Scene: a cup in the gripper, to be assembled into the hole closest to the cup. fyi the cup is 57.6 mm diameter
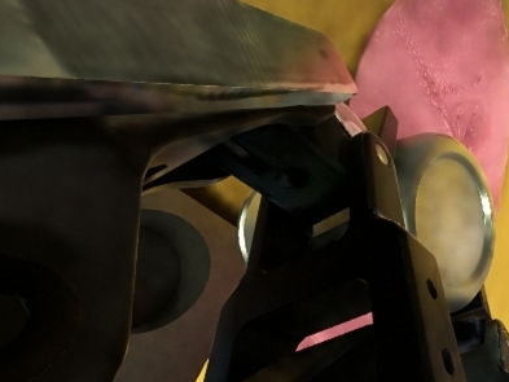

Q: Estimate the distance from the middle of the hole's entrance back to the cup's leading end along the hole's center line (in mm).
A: 86.1 mm

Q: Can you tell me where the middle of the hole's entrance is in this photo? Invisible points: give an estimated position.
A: (146, 268)

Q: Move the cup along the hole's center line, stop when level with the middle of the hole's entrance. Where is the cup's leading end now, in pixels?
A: (204, 256)

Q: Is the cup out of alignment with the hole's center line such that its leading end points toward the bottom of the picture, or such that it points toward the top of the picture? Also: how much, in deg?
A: Up, 6 degrees

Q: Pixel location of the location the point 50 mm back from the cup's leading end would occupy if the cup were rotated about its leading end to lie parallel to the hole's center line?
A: (393, 205)

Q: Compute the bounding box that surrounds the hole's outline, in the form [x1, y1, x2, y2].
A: [57, 209, 210, 335]

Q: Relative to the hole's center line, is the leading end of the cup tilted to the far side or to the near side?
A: Far side

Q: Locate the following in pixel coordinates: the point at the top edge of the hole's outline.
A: (131, 209)

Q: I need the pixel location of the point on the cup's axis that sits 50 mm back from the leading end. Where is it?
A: (379, 224)

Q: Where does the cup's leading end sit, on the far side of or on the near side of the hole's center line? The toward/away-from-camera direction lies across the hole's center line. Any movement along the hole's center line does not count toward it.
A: Far side

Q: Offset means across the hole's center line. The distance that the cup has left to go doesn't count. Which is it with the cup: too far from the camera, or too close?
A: Too far from the camera, 27.6 mm.
